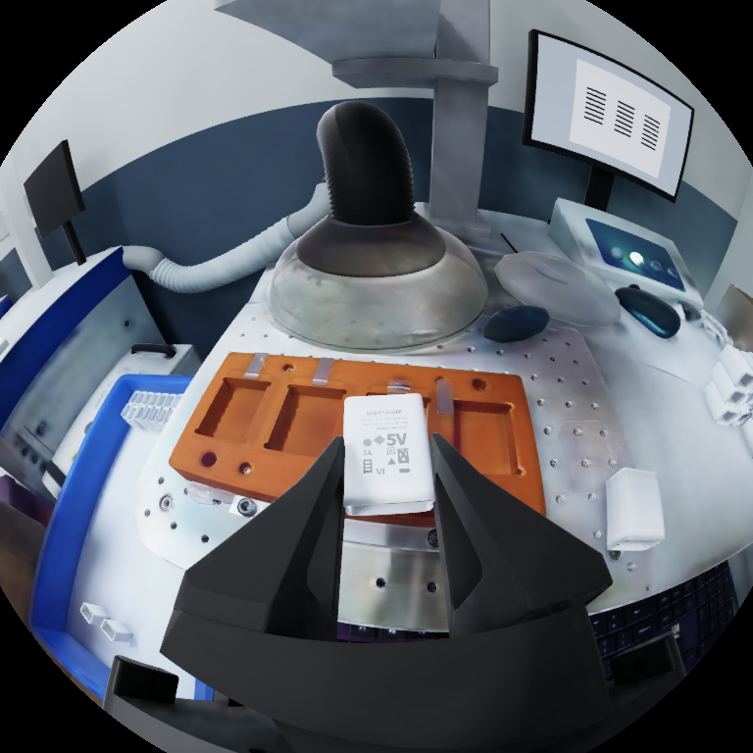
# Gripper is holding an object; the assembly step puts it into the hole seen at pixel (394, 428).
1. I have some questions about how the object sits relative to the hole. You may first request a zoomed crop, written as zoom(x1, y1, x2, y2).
zoom(200, 300, 560, 660)
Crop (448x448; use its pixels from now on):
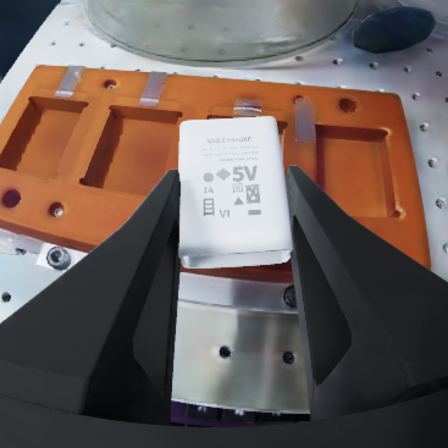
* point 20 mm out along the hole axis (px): [244, 131]
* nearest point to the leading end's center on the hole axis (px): [243, 139]
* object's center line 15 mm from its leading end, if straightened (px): [232, 184]
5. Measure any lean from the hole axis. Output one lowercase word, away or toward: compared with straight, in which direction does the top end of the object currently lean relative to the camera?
toward
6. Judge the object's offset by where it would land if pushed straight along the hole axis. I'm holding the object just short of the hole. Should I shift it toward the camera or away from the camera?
I should shift it away from the camera.
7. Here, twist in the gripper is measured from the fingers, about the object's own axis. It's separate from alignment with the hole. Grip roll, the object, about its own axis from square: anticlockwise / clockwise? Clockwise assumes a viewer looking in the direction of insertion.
anticlockwise
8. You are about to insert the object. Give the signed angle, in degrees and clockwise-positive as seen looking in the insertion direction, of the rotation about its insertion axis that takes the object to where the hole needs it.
+10°
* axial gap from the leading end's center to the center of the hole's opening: 15.0 mm
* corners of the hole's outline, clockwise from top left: [207, 113], [287, 121], [284, 212], [189, 202]
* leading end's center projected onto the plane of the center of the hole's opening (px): [231, 220]
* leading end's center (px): [231, 204]
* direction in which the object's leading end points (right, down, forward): [0.02, 0.59, 0.81]
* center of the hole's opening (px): [242, 159]
